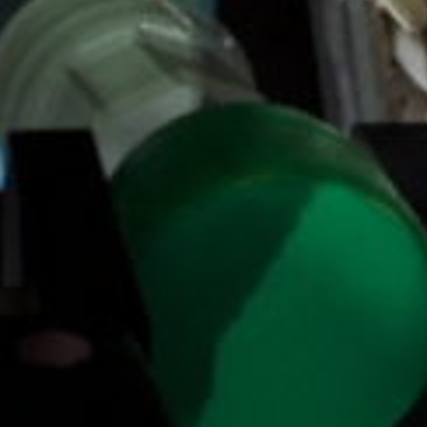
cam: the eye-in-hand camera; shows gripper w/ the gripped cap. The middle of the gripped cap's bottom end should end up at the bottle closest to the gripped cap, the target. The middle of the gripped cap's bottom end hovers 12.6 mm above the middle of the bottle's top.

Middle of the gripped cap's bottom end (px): (237, 246)
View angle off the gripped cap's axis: 21.8 degrees
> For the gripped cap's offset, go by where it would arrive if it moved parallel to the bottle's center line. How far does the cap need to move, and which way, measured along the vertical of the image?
1 mm toward the top
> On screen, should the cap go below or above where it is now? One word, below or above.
above
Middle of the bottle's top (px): (180, 182)
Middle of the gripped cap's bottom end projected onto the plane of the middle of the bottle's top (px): (193, 195)
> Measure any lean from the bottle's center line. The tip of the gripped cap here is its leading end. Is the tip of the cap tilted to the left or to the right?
The tip is tilted to the right.
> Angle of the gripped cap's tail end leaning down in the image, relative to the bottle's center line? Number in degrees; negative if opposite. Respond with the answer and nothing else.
-2.4
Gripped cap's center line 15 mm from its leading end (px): (274, 310)
